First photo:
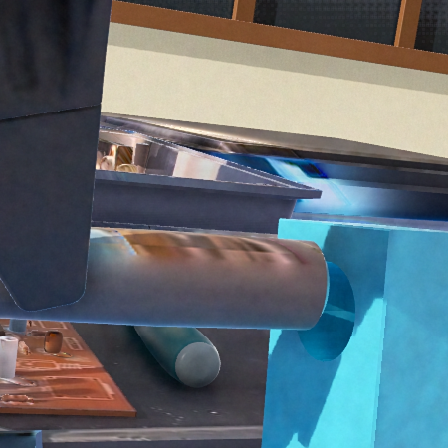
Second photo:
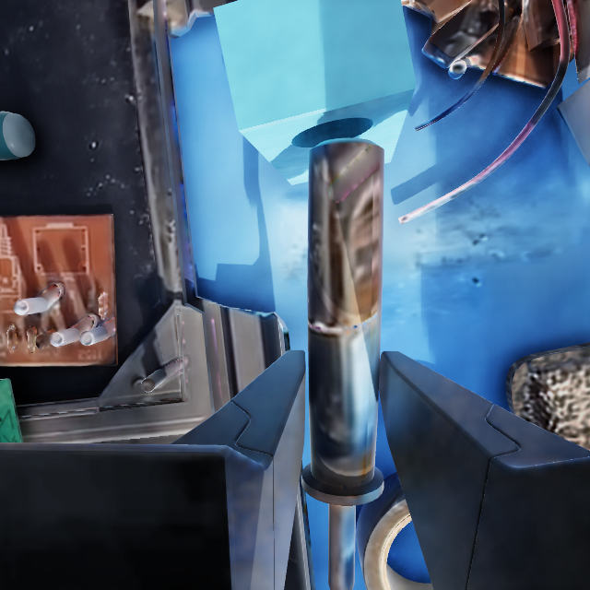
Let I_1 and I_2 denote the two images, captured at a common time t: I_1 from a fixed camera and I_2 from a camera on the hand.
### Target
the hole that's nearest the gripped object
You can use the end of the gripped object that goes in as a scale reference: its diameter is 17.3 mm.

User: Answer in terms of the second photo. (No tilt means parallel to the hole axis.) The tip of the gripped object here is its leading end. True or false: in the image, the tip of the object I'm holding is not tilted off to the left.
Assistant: True

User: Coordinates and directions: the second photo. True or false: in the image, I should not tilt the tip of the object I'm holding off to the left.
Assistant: False

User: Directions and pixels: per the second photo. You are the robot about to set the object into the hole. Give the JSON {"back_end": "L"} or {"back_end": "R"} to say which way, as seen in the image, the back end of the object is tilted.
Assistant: {"back_end": "L"}

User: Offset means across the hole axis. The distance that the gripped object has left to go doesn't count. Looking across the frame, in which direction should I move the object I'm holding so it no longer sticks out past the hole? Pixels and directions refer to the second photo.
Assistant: To the left.

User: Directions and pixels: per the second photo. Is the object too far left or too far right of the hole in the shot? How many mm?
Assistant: Right, 3 mm

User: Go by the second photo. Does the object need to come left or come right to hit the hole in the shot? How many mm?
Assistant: Left, 3 mm

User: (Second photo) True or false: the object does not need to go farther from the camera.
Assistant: False

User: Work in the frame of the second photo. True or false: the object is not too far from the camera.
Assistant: True

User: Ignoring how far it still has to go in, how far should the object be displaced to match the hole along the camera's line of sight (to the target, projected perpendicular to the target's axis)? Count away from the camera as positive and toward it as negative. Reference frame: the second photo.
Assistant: +5 mm
